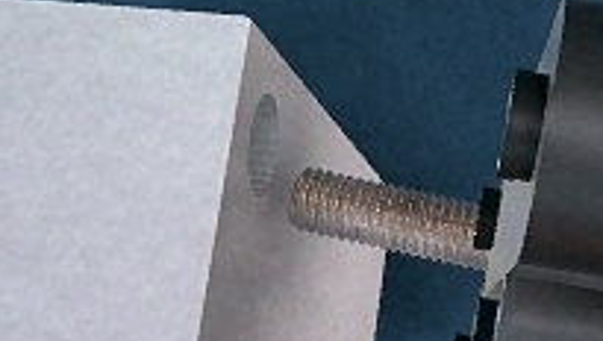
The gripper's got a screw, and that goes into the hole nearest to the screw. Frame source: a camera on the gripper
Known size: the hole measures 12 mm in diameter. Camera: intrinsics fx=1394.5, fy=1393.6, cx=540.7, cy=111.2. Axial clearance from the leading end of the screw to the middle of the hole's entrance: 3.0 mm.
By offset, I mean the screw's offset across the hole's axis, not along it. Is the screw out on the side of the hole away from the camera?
Yes
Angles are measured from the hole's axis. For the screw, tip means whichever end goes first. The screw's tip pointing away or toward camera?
toward
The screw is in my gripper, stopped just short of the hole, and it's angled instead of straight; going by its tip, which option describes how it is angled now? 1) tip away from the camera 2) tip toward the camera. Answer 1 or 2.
2
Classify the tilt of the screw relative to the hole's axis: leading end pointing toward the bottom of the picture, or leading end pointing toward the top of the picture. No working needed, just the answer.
Up
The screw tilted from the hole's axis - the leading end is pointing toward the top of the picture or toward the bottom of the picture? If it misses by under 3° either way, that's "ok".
Up
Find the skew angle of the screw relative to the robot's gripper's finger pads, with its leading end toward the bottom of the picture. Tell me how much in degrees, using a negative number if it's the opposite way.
0
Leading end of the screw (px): (295,196)
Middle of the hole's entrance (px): (264,144)
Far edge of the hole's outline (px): (278,147)
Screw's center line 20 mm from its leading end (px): (460,232)
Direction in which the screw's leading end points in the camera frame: [-0.98, -0.21, 0.02]
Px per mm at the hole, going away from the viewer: 2.5
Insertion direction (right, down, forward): [-0.99, -0.08, 0.09]
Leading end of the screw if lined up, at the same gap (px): (289,147)
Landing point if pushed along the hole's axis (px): (271,194)
